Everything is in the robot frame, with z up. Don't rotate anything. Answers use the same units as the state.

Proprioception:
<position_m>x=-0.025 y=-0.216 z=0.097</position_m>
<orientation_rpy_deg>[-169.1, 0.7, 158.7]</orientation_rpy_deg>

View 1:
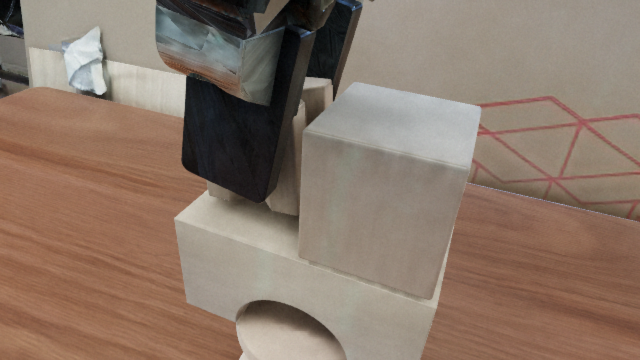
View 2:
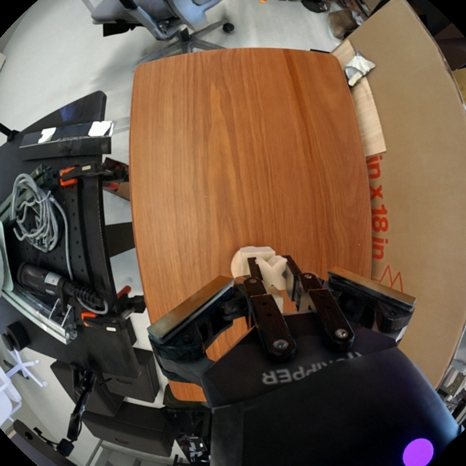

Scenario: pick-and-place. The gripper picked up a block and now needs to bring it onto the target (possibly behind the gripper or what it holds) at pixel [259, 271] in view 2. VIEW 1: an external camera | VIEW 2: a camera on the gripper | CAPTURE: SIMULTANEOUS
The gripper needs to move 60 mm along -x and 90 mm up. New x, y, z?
x=-0.085 y=-0.216 z=0.187
